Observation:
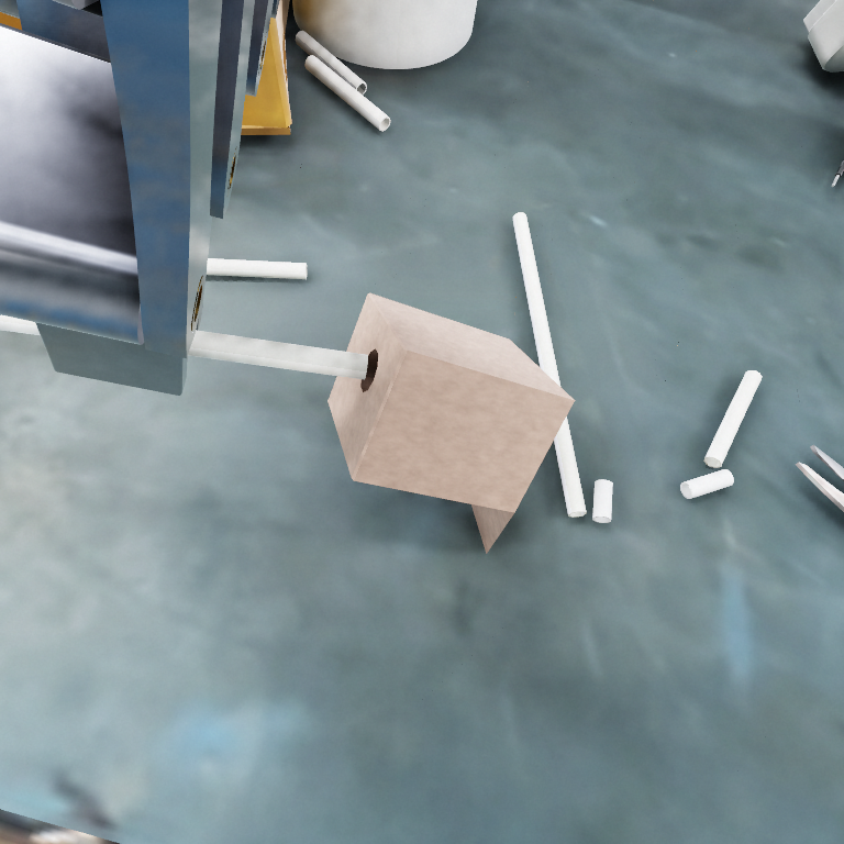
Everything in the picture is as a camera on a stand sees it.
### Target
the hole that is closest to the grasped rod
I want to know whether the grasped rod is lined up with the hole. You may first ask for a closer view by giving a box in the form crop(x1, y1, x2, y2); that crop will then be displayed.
crop(240, 260, 420, 440)
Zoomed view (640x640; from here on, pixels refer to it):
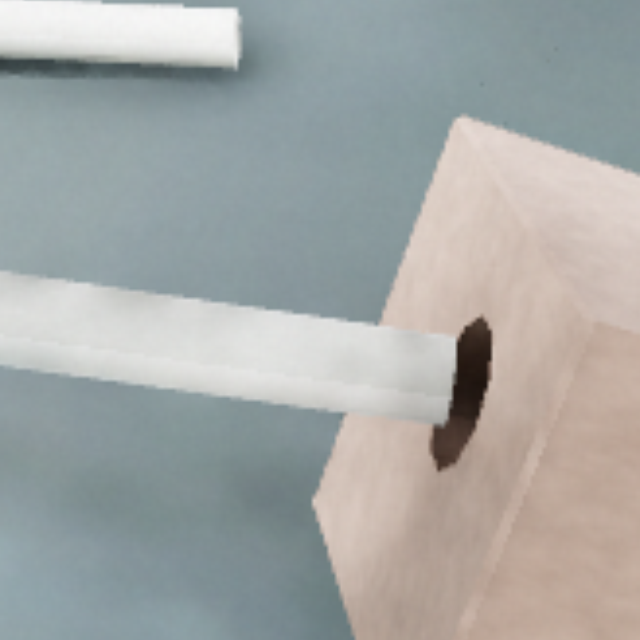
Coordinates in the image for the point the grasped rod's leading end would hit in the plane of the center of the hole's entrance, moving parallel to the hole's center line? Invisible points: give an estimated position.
x=462, y=385
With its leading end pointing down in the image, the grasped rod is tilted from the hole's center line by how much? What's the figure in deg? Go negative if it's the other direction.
-8
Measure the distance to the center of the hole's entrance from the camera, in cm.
13.4 cm
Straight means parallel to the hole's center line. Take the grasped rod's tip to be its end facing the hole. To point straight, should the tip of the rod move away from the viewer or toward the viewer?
away
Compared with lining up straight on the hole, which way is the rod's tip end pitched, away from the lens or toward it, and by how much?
Toward the lens, 14°
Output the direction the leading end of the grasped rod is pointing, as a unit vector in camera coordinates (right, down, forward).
[0.98, 0.12, 0.16]
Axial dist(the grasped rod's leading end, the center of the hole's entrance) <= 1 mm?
yes
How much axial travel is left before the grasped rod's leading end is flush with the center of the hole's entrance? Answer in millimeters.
0.8 mm
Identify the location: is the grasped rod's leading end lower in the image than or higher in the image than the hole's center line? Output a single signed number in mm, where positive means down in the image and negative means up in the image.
-0.5
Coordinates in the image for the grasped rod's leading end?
x=450, y=381
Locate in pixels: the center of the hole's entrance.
x=460, y=393
